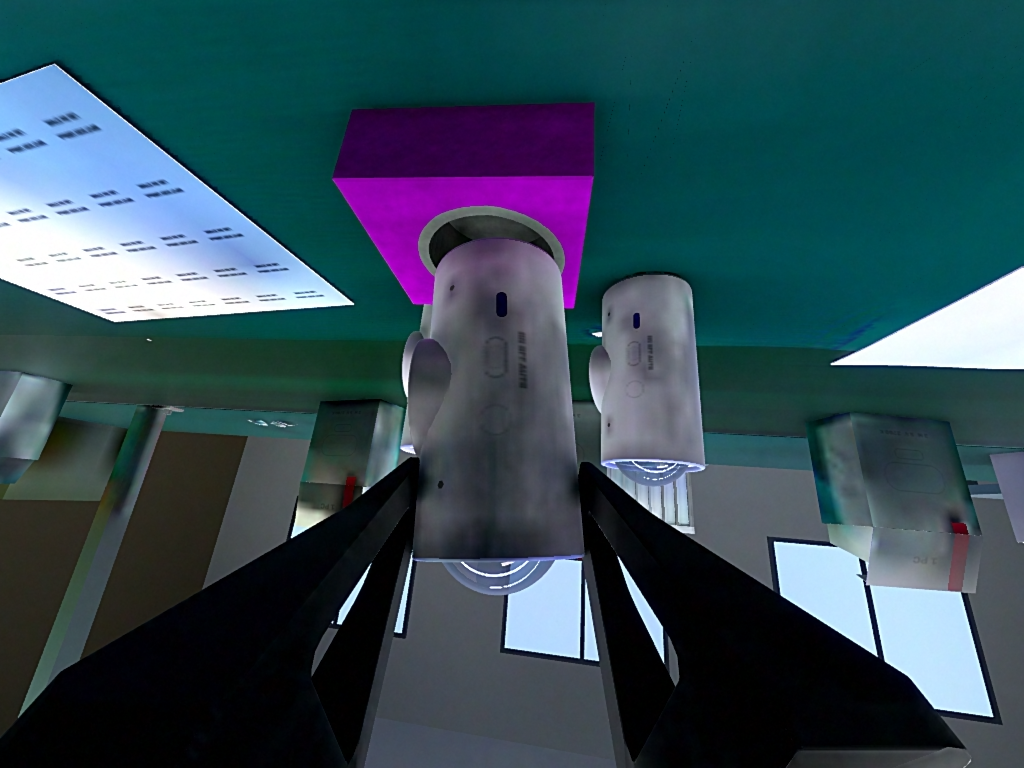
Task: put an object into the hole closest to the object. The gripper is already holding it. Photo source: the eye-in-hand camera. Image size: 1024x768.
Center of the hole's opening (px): (491, 261)
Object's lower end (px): (498, 281)
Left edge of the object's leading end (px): (435, 278)
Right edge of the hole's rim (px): (553, 269)
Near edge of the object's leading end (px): (503, 234)
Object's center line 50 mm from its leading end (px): (498, 404)
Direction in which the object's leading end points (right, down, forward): [-0.02, -0.92, 0.39]
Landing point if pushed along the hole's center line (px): (500, 262)
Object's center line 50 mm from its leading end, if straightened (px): (485, 407)

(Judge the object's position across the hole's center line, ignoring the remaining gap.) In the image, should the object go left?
Yes

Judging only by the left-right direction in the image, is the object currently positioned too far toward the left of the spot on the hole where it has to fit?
No

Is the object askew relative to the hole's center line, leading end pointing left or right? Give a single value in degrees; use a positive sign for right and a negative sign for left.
-5

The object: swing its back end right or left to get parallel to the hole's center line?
Left

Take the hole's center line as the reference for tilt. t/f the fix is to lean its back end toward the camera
false
